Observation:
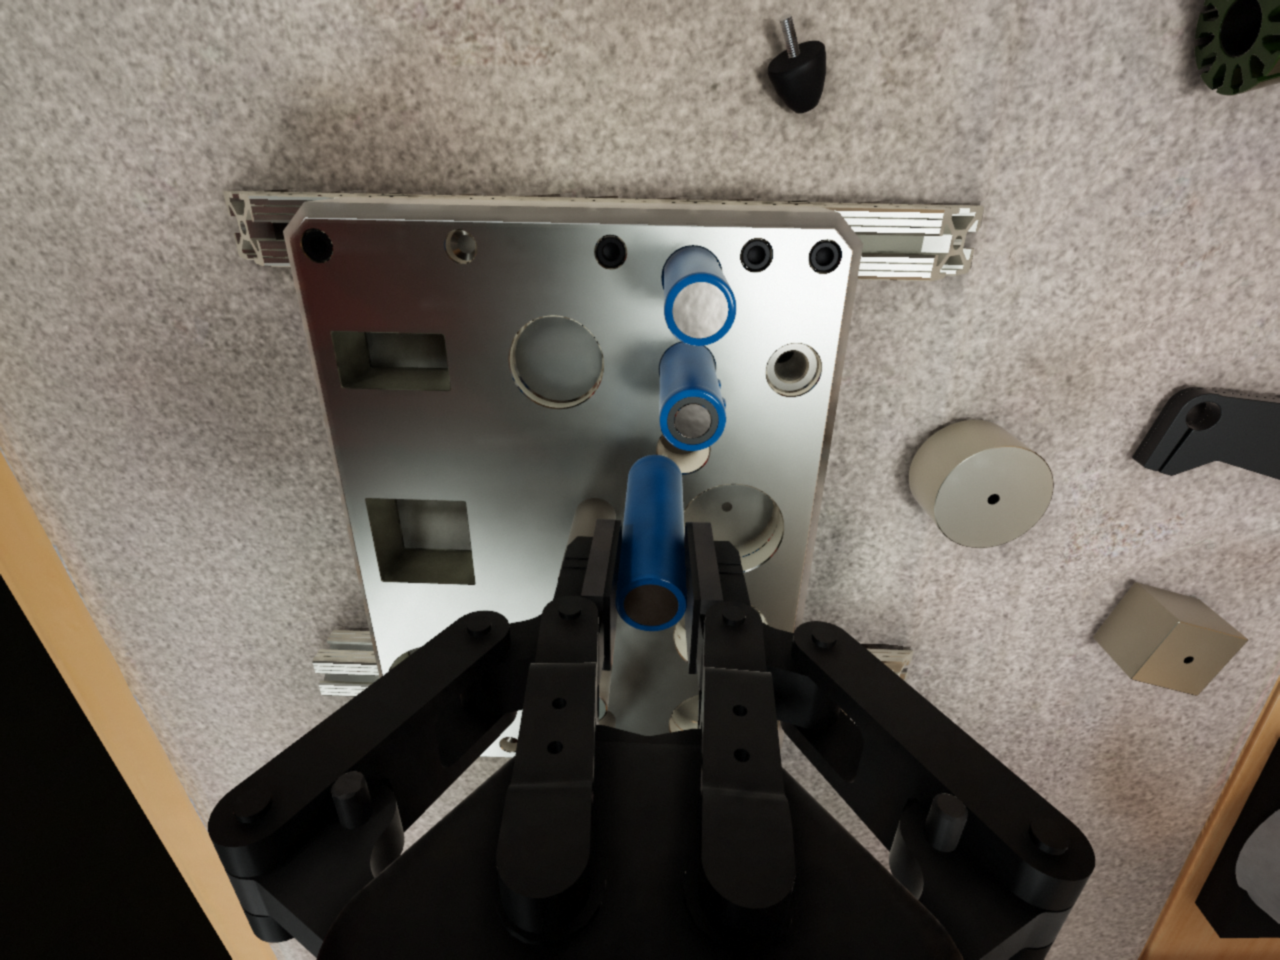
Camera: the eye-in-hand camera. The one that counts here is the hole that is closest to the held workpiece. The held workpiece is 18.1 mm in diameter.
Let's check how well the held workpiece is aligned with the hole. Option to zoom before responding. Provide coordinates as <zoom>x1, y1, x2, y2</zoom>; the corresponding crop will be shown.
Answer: <zoom>510, 360, 780, 630</zoom>
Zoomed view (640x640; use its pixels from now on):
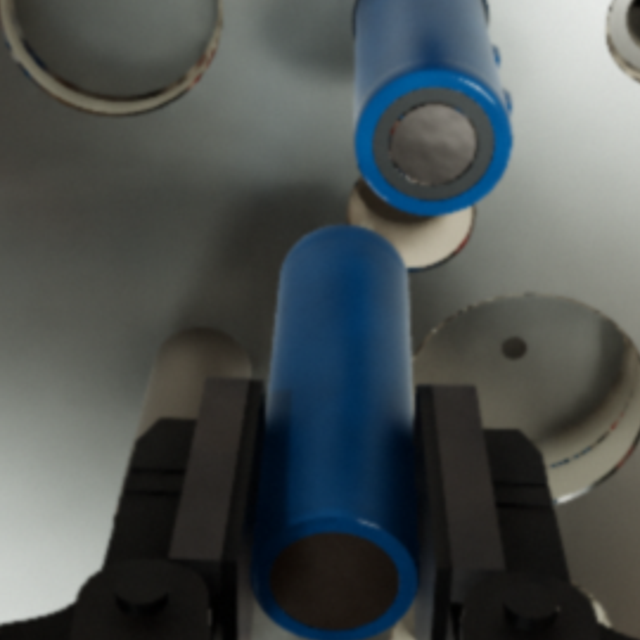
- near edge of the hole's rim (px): (409, 155)
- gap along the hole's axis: 16 mm
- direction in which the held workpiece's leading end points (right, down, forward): [0.04, -0.51, 0.86]
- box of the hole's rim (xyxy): [349, 156, 472, 268]
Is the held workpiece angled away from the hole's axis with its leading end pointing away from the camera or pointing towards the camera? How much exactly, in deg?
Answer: towards, 4.4°
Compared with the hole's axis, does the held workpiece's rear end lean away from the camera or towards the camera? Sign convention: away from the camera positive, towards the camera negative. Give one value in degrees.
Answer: 4.4
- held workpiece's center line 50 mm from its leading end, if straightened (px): (341, 473)
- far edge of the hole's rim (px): (412, 269)
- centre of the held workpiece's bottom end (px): (344, 278)
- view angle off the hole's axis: 23.8°
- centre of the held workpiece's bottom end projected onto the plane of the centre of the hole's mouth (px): (344, 231)
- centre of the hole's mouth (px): (410, 213)
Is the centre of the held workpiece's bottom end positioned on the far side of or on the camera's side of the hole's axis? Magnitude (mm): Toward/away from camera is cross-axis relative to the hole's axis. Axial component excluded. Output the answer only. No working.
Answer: far side, 3 mm
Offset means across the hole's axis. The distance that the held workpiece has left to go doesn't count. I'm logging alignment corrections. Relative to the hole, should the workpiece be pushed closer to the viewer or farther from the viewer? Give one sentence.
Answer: It should be pushed closer to the viewer.
